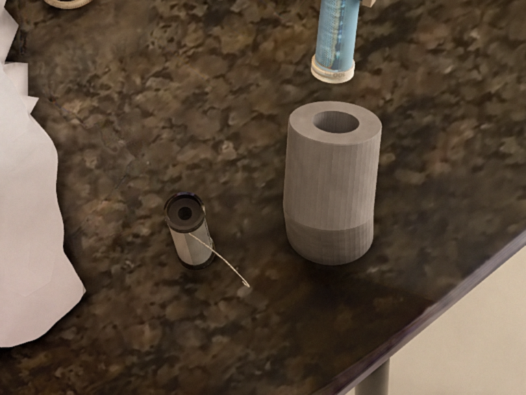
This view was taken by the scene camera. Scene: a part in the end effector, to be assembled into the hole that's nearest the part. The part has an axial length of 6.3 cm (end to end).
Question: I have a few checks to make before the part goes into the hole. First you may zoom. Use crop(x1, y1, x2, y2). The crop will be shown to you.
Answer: crop(250, 0, 460, 210)
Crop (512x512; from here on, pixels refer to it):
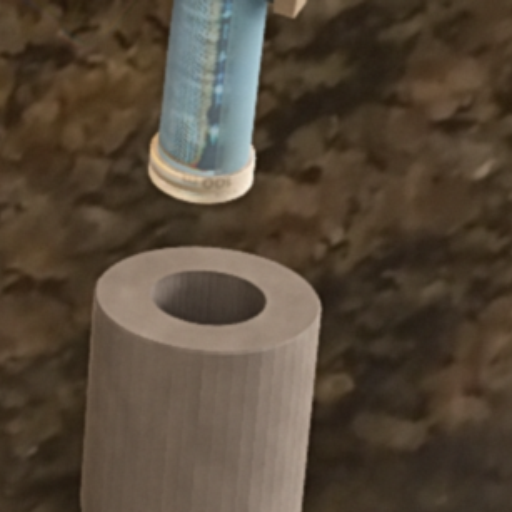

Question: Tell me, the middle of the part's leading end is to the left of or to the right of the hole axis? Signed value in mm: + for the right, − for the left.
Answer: -3.5

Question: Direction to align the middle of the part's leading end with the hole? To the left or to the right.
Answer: Right

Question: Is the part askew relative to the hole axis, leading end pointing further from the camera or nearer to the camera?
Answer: Further

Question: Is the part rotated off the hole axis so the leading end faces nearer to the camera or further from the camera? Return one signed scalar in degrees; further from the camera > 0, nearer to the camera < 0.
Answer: 7.5

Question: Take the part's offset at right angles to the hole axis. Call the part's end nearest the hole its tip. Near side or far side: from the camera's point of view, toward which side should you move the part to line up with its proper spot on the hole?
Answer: Far side

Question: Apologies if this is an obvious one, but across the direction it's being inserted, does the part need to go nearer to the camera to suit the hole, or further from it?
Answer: further

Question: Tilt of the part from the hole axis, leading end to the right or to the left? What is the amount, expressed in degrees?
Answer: 1.6° left

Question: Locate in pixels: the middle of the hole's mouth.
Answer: [207, 297]

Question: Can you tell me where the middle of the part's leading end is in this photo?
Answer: [199, 175]

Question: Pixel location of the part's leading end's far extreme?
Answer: [202, 147]

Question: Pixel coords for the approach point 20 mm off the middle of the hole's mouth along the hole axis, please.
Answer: [215, 206]

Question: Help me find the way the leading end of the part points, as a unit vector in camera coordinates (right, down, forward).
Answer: [-0.07, 0.79, 0.61]

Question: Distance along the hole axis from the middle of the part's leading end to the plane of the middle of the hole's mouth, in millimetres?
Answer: 29.1 mm

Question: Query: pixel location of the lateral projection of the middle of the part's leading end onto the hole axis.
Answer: [218, 164]

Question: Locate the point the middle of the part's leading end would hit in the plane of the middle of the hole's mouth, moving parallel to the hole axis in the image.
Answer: [189, 309]

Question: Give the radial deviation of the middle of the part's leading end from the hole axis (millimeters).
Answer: 6.6
